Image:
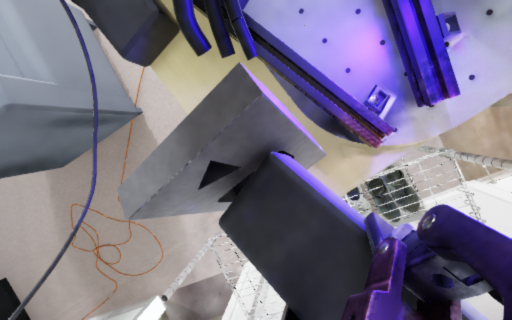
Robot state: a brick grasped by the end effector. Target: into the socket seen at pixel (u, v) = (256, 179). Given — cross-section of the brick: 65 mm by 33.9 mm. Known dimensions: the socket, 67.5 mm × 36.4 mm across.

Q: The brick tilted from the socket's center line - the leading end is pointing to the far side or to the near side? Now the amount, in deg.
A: 0°
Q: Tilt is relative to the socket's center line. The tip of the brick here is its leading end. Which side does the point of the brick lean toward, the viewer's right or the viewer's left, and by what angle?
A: The viewer's left, 15°
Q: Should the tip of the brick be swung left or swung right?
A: It should be swung right.
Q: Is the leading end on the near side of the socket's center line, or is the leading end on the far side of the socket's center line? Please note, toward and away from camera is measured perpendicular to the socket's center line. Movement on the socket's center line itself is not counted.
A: near side
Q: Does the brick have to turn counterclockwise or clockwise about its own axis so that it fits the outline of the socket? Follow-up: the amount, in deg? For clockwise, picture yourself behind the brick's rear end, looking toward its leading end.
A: clockwise, 3°
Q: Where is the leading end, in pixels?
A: [251, 185]
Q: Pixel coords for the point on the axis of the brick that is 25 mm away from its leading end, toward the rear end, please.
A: [276, 210]
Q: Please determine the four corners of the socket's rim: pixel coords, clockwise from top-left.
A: [214, 202], [280, 149], [296, 157], [239, 201]
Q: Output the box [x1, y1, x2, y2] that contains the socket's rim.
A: [214, 149, 296, 202]
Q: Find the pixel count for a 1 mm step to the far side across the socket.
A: 0.4
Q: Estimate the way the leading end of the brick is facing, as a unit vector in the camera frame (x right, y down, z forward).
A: [-0.69, -0.62, 0.37]
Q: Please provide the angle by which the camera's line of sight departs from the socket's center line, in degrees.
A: 72°
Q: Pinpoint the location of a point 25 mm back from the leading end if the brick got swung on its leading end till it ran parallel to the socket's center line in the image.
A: [269, 216]
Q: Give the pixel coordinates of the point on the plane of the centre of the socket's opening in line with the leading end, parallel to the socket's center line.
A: [245, 176]
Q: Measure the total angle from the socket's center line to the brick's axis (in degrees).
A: 15°
